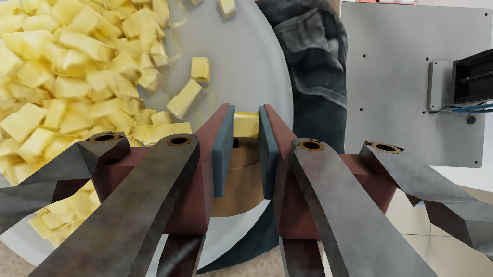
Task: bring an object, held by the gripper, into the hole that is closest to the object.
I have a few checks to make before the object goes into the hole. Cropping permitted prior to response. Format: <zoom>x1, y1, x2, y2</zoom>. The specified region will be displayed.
<zoom>160, 40, 300, 180</zoom>
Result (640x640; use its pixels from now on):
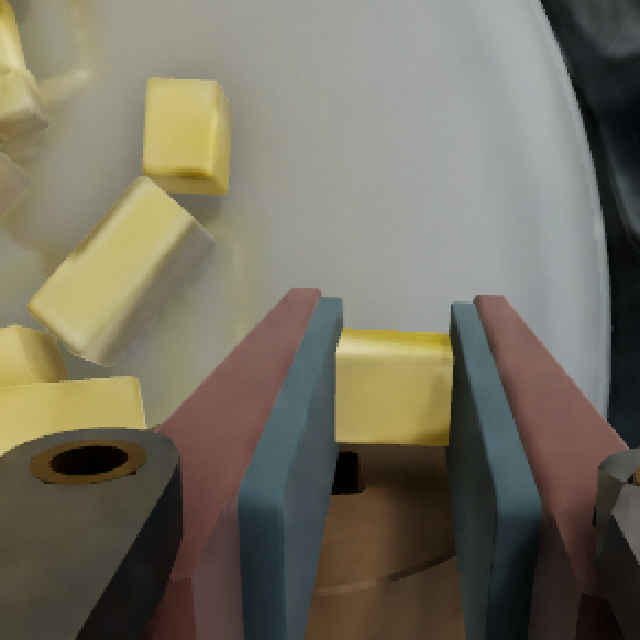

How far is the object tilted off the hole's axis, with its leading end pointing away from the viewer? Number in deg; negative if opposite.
-1

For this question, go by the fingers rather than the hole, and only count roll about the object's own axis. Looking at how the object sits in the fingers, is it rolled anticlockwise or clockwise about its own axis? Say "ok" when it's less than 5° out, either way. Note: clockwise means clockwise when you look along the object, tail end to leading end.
Anticlockwise

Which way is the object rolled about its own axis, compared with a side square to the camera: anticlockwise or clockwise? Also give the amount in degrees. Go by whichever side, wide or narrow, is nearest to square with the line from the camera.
Anticlockwise, 7°

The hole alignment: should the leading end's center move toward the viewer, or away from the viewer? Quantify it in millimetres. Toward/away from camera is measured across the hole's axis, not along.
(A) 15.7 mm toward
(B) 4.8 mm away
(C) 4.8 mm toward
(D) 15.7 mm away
B

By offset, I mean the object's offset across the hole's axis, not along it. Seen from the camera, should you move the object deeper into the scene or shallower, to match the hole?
Deeper

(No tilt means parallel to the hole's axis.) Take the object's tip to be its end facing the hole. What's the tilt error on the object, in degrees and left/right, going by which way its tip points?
5° left

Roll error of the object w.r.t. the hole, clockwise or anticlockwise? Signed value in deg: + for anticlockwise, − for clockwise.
0

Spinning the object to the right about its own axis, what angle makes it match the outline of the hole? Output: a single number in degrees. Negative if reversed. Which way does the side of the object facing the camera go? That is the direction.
0

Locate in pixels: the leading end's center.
(384, 428)

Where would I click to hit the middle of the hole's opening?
(286, 474)

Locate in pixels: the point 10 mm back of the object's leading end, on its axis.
(390, 355)

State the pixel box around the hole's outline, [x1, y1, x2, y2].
[204, 451, 365, 501]

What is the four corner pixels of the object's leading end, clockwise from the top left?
(309, 409), (449, 414), (466, 449), (311, 444)

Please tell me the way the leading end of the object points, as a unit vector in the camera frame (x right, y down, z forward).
[-0.08, 0.93, 0.37]

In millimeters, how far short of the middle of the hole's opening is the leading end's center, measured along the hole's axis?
8.4 mm

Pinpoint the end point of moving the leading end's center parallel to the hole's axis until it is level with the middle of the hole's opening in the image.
(385, 485)

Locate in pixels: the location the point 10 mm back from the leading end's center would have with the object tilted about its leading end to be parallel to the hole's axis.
(384, 355)
